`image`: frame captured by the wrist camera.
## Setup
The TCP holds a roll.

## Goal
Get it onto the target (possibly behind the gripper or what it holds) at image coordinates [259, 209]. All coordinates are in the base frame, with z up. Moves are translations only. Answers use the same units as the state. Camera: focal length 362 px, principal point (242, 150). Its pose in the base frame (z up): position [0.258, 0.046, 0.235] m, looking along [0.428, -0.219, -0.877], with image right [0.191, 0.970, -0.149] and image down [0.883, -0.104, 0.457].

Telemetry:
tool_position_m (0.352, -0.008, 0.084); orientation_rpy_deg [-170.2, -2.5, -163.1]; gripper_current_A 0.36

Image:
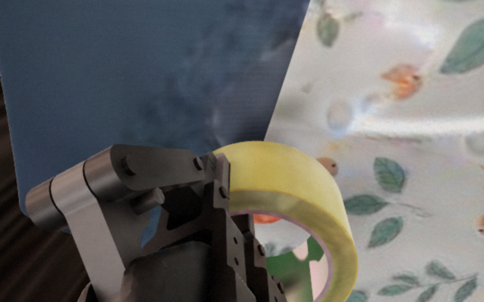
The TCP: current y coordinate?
-0.008 m
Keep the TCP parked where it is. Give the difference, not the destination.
(0.000, 0.000, 0.000)
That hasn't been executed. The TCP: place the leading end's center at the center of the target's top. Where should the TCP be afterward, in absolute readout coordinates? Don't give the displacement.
(0.352, -0.008, 0.080)
